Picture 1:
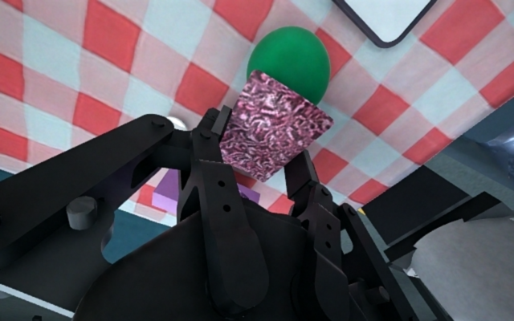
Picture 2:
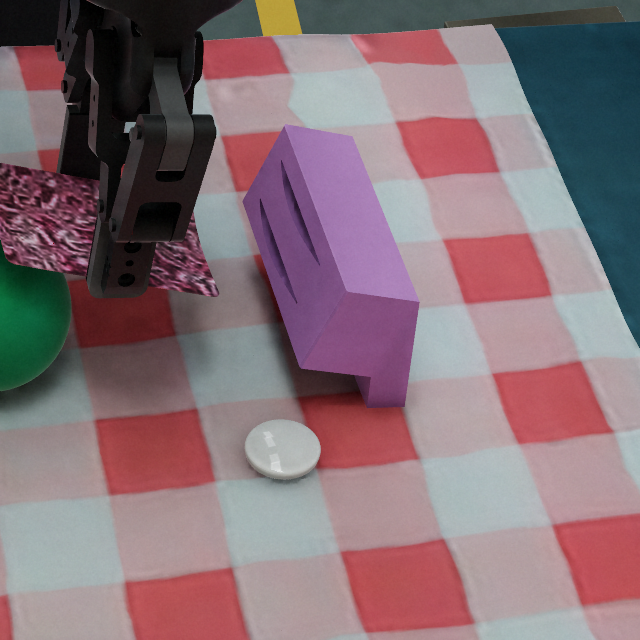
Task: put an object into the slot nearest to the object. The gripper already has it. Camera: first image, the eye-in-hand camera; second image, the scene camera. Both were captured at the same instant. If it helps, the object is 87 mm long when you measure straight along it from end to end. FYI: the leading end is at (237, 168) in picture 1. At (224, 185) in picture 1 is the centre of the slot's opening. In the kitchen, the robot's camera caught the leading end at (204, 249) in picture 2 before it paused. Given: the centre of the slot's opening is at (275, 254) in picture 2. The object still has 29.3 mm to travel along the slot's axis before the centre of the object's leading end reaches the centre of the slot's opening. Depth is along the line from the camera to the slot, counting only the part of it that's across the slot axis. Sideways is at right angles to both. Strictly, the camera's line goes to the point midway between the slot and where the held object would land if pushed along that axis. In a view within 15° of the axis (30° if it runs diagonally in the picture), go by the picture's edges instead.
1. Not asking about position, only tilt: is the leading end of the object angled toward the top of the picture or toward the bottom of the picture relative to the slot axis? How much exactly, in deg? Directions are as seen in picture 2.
1° down

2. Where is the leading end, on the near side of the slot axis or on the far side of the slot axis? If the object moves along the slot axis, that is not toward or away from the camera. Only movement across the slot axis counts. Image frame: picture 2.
Far side

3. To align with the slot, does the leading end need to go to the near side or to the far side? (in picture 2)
Near side

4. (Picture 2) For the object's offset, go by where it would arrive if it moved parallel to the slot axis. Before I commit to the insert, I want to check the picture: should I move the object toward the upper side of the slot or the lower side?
Move it toward the upper side in the picture.

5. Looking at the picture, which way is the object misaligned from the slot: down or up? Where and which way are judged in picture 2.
Down
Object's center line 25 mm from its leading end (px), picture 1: (249, 154)
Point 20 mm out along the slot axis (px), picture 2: (230, 248)
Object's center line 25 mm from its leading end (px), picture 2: (145, 239)
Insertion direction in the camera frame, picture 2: [0.87, 0.12, 0.48]
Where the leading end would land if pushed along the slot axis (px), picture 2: (270, 259)
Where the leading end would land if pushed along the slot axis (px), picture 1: (226, 182)

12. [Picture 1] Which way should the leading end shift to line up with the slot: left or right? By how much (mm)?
0 mm

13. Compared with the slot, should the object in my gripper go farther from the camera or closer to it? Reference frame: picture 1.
It should go closer to the camera.

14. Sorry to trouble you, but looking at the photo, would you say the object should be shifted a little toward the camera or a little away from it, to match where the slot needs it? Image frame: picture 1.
toward
